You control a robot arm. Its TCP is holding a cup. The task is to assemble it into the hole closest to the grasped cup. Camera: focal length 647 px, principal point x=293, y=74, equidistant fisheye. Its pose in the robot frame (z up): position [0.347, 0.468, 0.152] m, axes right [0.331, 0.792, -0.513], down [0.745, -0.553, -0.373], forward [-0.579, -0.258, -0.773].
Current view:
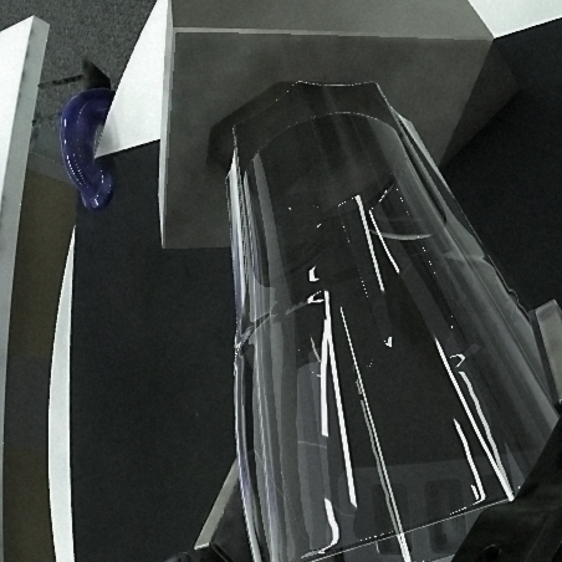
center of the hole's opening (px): x=302, y=155
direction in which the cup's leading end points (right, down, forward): [-0.19, -0.62, 0.76]
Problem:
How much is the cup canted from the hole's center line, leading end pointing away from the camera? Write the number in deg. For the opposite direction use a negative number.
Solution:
0
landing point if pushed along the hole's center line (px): x=314, y=136
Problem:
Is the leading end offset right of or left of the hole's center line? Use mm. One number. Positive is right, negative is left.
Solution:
+5.4
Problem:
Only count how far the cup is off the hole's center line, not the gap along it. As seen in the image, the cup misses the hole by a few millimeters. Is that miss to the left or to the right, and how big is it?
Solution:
To the right, 5.4 mm
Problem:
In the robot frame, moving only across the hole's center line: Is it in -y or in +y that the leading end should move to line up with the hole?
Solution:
-y
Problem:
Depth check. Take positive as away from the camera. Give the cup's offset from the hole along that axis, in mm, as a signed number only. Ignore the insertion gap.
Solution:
-7.0
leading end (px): x=318, y=149
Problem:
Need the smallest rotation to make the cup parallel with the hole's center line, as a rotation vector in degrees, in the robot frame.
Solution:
[0, 0, 0]
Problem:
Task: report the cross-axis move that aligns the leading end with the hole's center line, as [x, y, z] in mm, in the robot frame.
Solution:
[1.0, -7.8, -4.0]
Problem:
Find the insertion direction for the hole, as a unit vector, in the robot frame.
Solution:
[-0.97, 0.00, -0.25]
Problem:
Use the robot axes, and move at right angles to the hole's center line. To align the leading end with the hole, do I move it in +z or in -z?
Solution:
-z
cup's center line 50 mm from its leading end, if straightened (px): x=360, y=285
